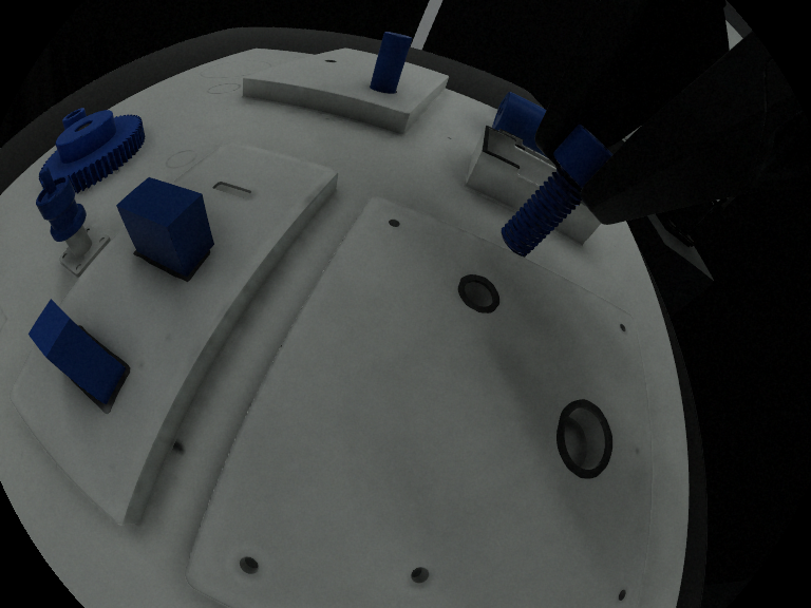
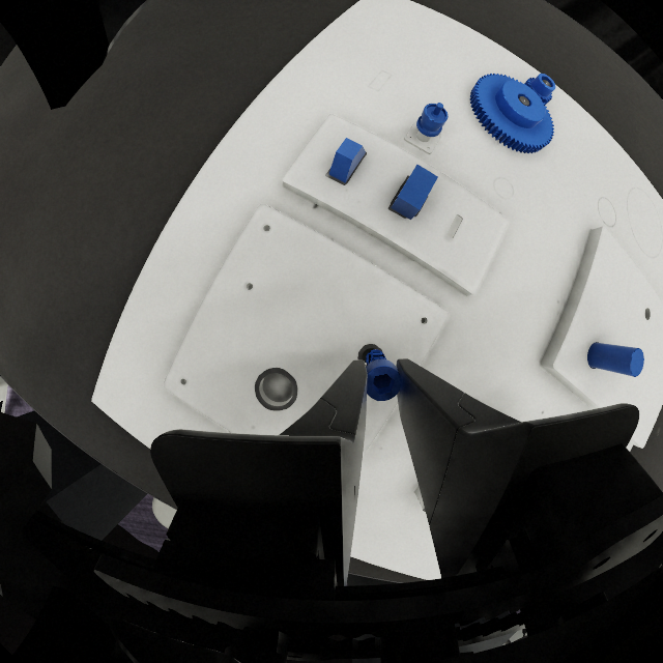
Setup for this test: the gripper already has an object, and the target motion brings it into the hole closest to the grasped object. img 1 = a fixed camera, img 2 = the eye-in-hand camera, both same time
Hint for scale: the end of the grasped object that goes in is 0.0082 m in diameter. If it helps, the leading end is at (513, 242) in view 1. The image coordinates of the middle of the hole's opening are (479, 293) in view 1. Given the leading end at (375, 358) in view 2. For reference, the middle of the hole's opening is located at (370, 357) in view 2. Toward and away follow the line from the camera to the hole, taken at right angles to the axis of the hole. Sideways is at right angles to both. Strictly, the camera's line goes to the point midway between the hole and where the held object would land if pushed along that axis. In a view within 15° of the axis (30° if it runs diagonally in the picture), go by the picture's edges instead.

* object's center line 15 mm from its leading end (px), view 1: (559, 195)
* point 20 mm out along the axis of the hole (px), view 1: (517, 242)
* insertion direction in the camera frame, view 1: [-0.26, 0.55, 0.80]
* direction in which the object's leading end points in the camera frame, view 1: [-0.43, 0.51, 0.75]
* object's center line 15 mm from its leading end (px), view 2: (378, 370)
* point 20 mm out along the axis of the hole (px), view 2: (377, 363)
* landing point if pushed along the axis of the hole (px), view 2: (368, 352)
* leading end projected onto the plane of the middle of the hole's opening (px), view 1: (473, 296)
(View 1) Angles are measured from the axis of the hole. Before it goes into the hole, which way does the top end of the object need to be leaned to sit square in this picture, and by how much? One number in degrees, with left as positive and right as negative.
8°
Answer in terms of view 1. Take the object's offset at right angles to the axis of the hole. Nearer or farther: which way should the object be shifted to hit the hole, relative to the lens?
Farther
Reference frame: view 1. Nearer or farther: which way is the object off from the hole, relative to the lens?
Nearer
